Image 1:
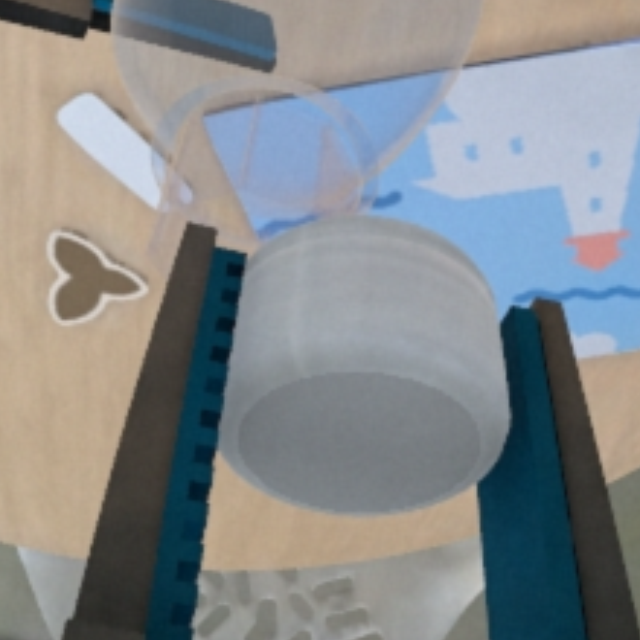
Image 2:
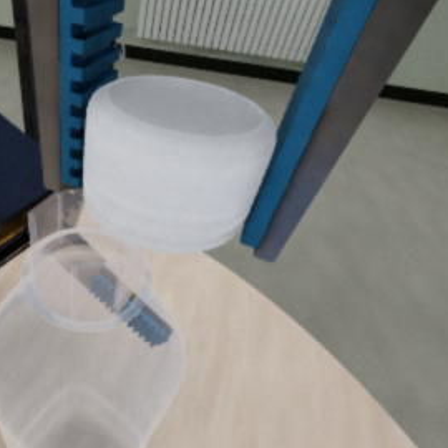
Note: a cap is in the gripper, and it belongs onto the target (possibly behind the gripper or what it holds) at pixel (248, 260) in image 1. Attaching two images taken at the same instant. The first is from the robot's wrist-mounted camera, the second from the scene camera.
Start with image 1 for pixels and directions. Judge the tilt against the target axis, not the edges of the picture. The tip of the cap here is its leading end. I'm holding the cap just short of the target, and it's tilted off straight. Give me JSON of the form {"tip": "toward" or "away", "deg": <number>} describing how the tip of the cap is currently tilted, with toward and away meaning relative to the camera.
{"tip": "away", "deg": 5}
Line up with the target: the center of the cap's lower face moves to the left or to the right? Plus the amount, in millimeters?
left, 14.9 mm
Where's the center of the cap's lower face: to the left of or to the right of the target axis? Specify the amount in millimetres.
right, 14.9 mm
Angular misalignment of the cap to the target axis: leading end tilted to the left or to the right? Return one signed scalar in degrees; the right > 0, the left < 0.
0
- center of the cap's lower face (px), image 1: (361, 306)
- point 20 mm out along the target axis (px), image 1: (229, 386)
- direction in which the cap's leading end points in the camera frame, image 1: [-0.04, -0.59, 0.81]
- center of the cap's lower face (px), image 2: (161, 206)
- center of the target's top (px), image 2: (88, 223)
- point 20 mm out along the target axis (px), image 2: (92, 143)
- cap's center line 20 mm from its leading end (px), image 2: (182, 112)
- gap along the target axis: 7.6 mm
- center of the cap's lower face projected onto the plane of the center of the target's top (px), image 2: (155, 232)
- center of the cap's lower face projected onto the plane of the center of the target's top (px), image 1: (363, 261)
